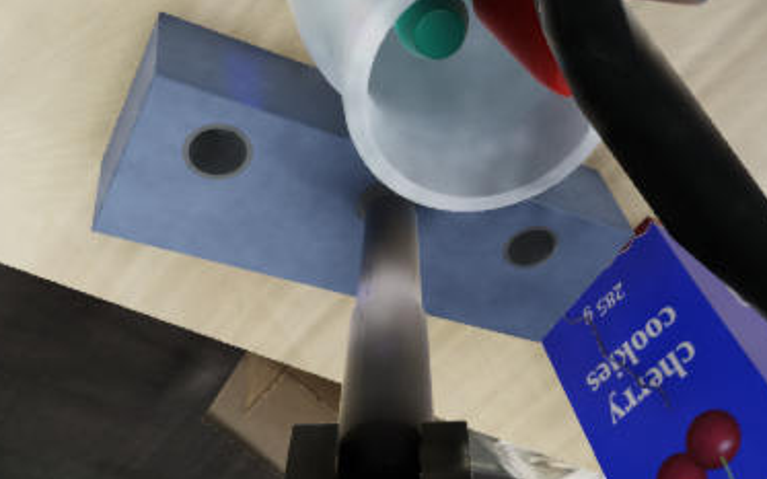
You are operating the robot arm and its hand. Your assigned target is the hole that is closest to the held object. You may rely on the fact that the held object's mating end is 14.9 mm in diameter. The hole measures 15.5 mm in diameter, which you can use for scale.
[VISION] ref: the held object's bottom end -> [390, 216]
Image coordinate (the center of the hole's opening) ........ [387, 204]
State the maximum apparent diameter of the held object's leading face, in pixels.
52 px
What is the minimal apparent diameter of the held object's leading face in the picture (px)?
48 px
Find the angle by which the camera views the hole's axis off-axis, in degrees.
42°
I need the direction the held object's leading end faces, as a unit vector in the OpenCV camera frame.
[0.04, -0.34, 0.94]
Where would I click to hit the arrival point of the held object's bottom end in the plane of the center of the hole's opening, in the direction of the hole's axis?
[387, 204]
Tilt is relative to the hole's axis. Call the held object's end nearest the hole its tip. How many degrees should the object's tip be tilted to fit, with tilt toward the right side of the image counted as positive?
-6°
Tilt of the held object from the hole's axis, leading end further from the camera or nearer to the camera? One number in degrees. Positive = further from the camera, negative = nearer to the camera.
22
